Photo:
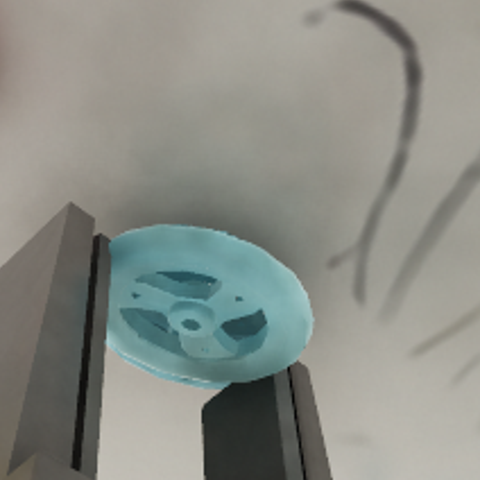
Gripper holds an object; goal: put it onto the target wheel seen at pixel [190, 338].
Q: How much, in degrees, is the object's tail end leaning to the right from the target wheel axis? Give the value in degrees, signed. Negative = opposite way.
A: 0
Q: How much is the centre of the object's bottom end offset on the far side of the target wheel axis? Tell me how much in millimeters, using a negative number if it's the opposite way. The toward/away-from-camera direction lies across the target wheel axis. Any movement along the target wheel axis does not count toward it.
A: -12
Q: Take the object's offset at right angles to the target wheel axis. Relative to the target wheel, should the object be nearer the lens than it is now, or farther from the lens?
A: Farther
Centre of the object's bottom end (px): [198, 293]
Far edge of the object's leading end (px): [184, 352]
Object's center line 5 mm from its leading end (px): [191, 324]
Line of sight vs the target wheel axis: 59°
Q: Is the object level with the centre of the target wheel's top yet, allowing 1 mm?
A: Yes
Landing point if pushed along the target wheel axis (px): [199, 288]
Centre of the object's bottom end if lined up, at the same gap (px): [189, 342]
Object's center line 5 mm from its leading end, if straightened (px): [190, 325]
